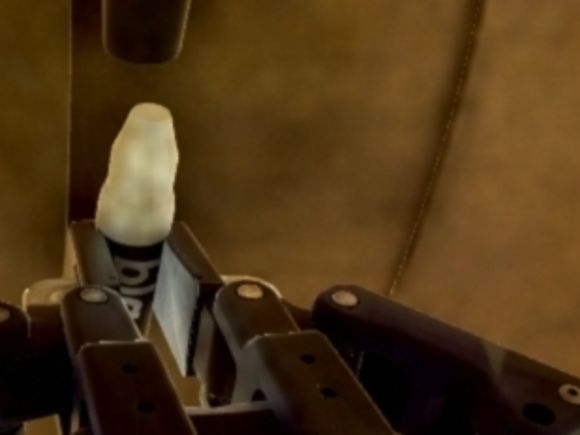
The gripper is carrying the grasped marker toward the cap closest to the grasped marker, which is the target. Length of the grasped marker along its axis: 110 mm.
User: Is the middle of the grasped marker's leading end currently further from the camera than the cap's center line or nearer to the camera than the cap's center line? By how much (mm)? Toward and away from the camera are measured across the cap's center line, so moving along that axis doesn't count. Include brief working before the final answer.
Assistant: Leading end at (151, 112), cap at (141, 46)
Gap along the axis ≈ 15.0 mm
Pushed straight in, it lands at (159, 45)
Its miss has a component of 3.1 px further from the camera
Scale that way ≈ 1.98 px/mm
Offset = 3.1 / 1.98 = 1.6 mm
Final answer: 1.6 mm further
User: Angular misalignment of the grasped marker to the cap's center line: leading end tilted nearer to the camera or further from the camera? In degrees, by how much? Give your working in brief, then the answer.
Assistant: Leading end at (151, 112)
30 mm back along its center line: (132, 227)
If it were straight, that would be at (135, 226)
The difference has a component of 0.9 px nearer to the camera
At about 2.66 px/mm, that's 0.9 / 2.66 = 0.3 mm
Its rear end leans asin(0.3 / 30) = 1° that way, so its leading end points further from the camera
Final answer: 1° further
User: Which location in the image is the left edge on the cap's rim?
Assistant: (104, 42)
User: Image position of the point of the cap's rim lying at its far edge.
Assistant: (143, 33)
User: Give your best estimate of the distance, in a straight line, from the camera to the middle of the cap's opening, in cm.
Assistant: 13.8 cm
